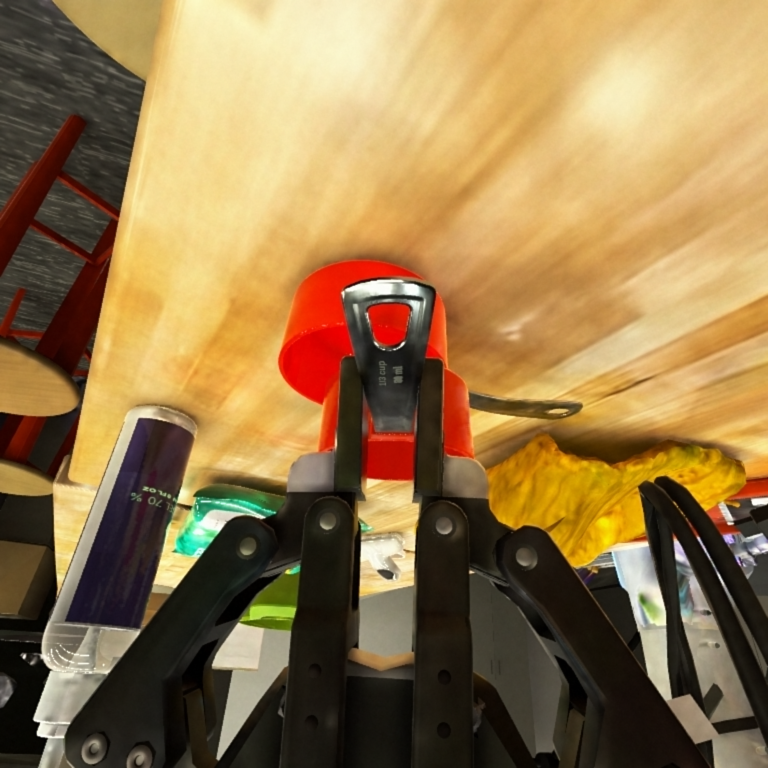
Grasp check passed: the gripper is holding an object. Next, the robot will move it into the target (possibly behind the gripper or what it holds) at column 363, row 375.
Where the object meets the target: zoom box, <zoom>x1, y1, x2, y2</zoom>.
<zoom>190, 160, 610, 580</zoom>
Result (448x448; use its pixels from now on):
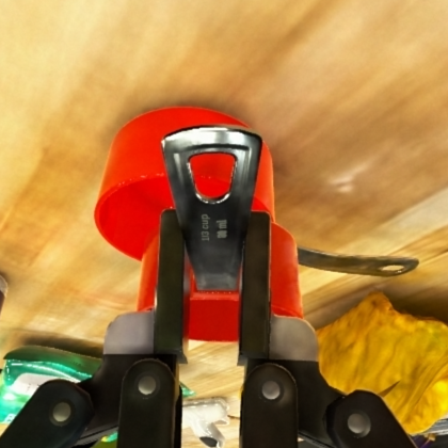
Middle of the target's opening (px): (184, 229)
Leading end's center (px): (220, 244)
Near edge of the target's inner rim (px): (185, 177)
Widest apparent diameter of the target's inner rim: 172 px
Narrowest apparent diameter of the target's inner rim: 91 px
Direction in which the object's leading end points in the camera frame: [0.03, -0.91, 0.41]
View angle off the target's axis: 58°
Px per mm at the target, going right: 2.5
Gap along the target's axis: 5.7 mm
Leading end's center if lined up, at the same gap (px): (183, 241)
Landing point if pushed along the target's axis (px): (220, 231)
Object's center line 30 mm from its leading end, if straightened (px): (216, 314)
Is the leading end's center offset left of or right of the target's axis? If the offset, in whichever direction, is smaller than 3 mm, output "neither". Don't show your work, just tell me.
Right
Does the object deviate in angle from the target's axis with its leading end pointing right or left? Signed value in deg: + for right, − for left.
-2
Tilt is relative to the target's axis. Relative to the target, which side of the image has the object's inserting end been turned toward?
Left
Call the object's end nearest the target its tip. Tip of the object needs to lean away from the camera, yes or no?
Yes
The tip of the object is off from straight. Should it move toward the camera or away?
away
